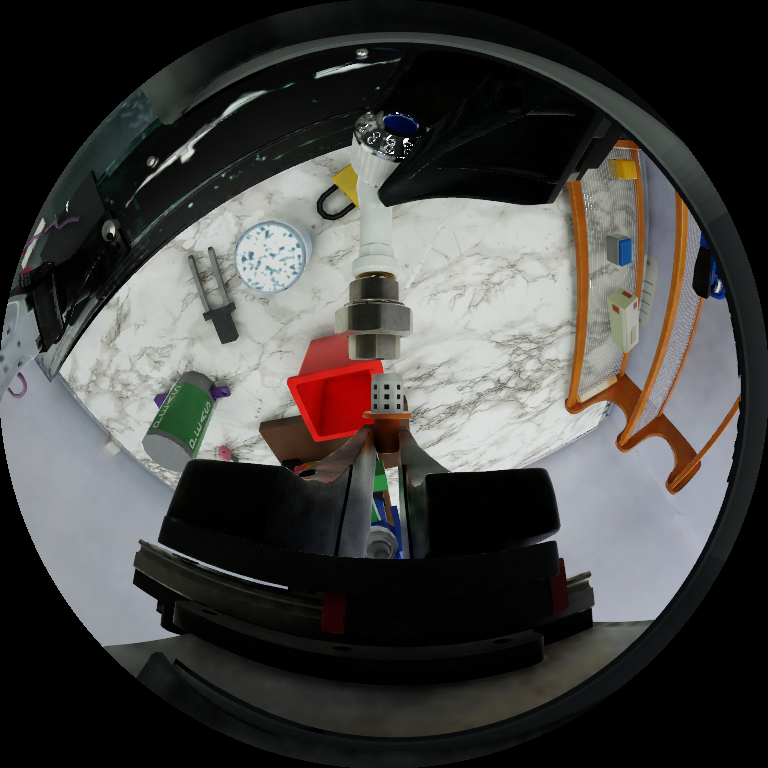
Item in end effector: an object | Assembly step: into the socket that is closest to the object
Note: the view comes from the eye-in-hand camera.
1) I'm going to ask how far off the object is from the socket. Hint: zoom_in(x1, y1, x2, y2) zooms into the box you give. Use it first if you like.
zoom_in(340, 350, 480, 490)
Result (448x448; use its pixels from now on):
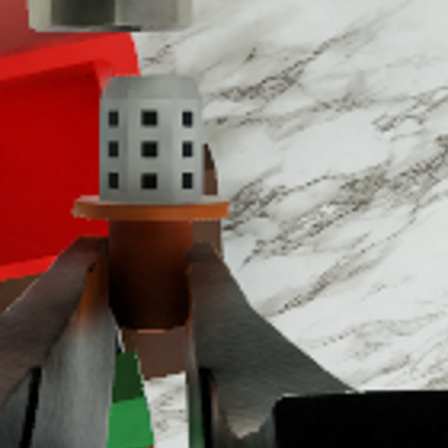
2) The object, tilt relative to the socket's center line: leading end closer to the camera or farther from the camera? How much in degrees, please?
Farther, 7°
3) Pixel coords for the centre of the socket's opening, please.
[111, 31]
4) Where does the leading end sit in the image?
[152, 77]
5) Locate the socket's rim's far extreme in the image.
[112, 31]
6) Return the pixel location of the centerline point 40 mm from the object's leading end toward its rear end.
[151, 313]
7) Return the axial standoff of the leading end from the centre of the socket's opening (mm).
8 mm
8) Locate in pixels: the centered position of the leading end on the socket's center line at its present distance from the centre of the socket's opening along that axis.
[111, 78]
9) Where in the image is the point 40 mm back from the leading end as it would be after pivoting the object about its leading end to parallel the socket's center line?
[153, 305]
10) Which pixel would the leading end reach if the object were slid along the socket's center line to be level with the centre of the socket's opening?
[151, 31]
